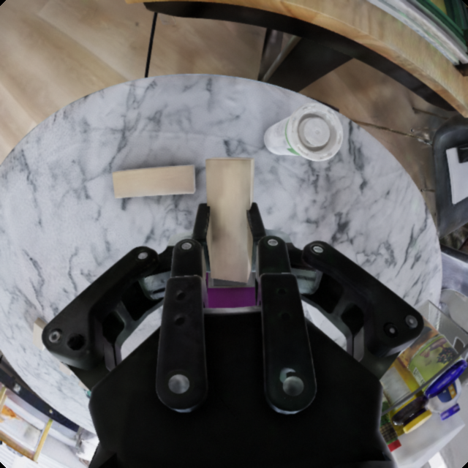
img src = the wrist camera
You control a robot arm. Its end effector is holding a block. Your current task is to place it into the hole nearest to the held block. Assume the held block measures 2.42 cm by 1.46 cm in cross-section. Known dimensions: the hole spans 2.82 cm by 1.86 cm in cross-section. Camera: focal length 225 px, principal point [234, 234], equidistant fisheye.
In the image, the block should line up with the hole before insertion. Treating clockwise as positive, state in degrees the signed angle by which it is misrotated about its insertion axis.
+16°
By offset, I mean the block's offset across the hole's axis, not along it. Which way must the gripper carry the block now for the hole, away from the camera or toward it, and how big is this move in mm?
Away from the camera, 3.7 mm.
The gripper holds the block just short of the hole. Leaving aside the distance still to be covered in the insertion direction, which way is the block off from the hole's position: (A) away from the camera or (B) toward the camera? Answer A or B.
B
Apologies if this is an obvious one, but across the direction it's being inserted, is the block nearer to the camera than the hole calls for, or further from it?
nearer
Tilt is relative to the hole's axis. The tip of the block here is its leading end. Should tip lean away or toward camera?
away
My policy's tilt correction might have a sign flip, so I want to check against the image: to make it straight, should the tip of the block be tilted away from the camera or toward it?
The tip should be tilted away from the camera.
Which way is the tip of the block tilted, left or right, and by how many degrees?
Right, 3 degrees
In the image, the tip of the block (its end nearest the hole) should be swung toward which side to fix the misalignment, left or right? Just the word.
left
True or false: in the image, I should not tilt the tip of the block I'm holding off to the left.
False
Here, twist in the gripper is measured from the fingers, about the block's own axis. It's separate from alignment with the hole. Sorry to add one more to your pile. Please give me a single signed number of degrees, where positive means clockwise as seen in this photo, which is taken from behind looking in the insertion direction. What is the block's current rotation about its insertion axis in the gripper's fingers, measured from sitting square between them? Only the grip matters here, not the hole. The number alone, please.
15
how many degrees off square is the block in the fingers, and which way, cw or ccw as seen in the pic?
15° cw
